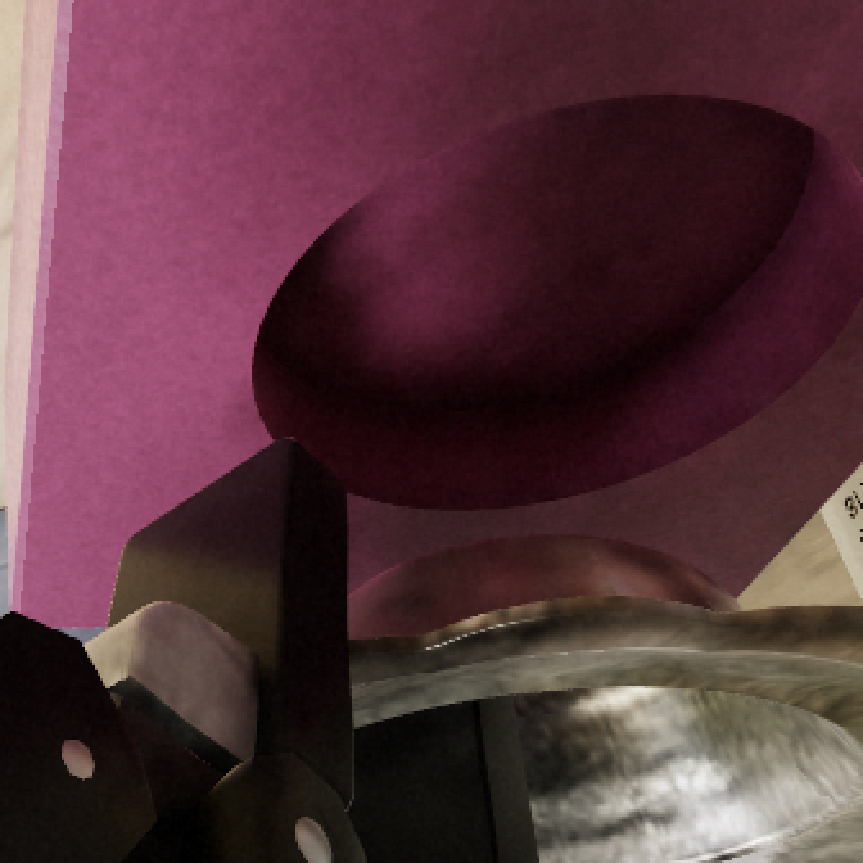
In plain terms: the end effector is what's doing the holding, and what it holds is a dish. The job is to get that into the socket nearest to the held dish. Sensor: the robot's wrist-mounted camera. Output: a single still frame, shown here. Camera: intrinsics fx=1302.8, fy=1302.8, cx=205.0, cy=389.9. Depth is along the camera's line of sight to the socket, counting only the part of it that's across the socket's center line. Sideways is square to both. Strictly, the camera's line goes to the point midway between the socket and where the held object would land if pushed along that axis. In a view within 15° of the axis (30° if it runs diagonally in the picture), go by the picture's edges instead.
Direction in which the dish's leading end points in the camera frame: [-0.01, -0.81, 0.58]
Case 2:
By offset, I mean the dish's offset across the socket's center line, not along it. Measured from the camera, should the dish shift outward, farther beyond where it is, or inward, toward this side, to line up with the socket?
Inward
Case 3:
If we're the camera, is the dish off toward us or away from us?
away from us
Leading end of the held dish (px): (511, 611)
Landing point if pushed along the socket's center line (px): (484, 517)
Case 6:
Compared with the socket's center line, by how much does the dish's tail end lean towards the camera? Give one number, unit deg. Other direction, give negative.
0
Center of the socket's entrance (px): (557, 340)
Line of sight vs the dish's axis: 65°
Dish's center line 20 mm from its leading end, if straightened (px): (561, 782)
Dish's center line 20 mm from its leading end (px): (539, 787)
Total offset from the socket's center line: 32.1 mm
